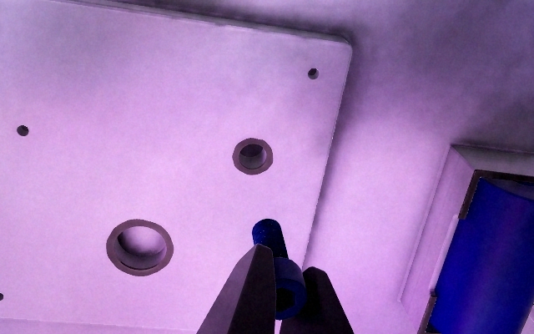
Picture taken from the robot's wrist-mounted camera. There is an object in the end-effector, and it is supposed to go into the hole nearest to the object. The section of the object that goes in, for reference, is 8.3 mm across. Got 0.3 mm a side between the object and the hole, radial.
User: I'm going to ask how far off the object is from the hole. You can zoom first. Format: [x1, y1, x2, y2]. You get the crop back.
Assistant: [120, 124, 330, 334]
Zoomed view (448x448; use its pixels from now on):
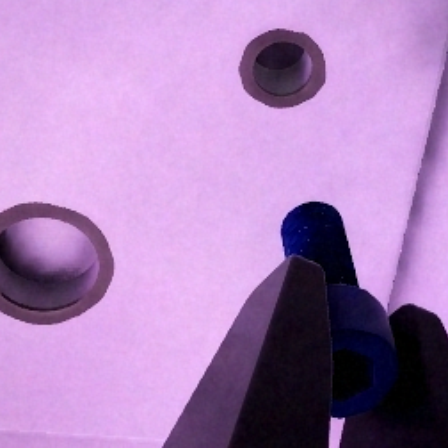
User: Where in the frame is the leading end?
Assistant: (311, 225)
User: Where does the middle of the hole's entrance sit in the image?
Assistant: (282, 69)
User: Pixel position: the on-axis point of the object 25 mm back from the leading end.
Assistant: (334, 353)
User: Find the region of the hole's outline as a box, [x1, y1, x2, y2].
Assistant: [252, 41, 312, 96]
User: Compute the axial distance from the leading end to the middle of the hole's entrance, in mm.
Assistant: 29 mm
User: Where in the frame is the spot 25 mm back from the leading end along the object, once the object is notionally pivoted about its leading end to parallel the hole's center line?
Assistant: (334, 342)
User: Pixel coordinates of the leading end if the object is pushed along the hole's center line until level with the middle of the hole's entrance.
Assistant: (291, 125)
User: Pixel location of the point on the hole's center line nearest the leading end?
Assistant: (301, 162)
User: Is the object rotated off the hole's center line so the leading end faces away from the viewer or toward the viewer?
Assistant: toward
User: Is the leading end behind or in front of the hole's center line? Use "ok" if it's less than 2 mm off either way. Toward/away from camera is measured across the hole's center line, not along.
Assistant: behind
